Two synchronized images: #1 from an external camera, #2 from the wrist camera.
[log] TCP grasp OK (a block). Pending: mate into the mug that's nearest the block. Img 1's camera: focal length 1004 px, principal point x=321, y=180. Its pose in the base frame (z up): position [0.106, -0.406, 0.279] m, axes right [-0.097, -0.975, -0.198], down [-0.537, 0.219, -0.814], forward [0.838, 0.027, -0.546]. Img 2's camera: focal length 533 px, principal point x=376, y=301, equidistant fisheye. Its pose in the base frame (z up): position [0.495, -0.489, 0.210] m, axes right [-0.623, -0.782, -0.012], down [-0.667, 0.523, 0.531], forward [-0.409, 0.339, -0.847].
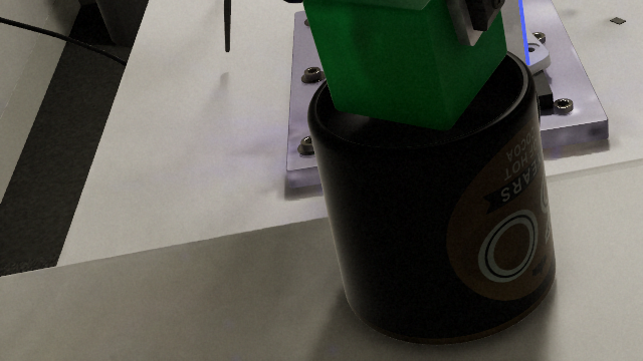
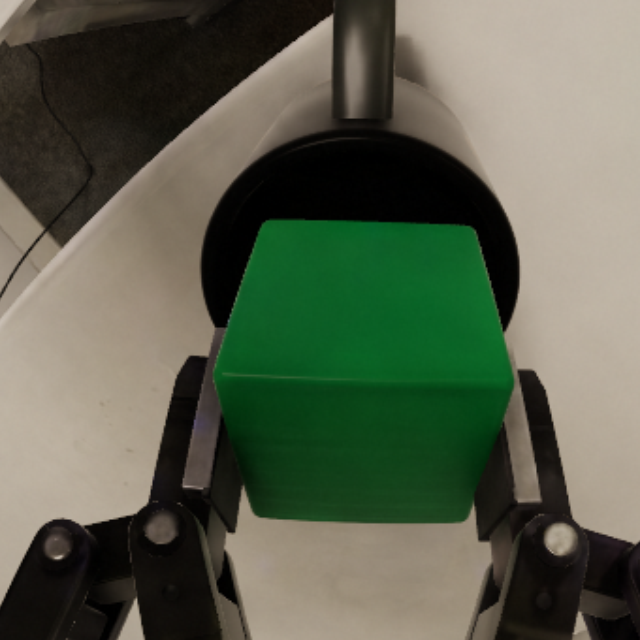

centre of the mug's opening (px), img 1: x=417, y=90
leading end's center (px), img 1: x=421, y=82
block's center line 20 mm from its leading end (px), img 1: x=411, y=39
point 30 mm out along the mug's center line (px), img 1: x=405, y=19
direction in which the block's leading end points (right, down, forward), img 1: [0.25, 0.74, 0.62]
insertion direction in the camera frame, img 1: [0.20, 0.81, 0.55]
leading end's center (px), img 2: x=366, y=302
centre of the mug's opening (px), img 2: x=358, y=295
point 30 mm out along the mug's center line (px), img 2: x=352, y=368
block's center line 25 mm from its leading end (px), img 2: x=364, y=373
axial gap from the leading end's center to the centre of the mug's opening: 3.6 mm
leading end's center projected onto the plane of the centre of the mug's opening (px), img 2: x=366, y=295
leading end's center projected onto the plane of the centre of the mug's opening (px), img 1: x=423, y=90

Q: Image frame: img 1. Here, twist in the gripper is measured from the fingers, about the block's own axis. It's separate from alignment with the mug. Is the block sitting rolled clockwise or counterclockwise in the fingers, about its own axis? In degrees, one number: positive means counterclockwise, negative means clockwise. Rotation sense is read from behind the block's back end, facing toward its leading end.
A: 1

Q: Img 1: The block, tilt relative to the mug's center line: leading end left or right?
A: right

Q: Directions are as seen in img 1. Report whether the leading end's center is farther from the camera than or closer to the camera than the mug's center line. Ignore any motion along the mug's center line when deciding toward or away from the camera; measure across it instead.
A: closer

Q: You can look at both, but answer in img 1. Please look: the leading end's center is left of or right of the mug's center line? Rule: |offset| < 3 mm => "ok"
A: ok

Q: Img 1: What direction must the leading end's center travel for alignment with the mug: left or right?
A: left

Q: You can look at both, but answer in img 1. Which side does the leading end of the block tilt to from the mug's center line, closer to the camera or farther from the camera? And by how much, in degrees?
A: 6° farther

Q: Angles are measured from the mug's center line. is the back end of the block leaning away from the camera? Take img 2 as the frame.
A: yes

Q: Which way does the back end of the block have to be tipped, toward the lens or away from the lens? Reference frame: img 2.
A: Toward the lens
